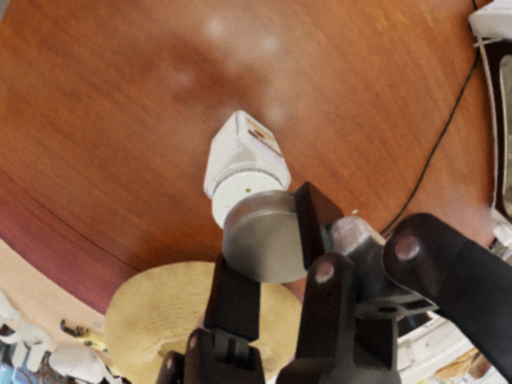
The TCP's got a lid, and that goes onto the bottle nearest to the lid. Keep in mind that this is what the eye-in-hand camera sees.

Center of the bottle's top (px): (250, 209)
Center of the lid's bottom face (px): (275, 232)
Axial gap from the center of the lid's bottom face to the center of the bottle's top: 25 mm
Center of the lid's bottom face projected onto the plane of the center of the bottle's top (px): (268, 200)

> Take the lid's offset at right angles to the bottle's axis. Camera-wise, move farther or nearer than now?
Farther

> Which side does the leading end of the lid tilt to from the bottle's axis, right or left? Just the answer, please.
Right

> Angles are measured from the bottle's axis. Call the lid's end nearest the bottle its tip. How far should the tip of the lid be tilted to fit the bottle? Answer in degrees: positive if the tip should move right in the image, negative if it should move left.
-7°
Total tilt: 7°
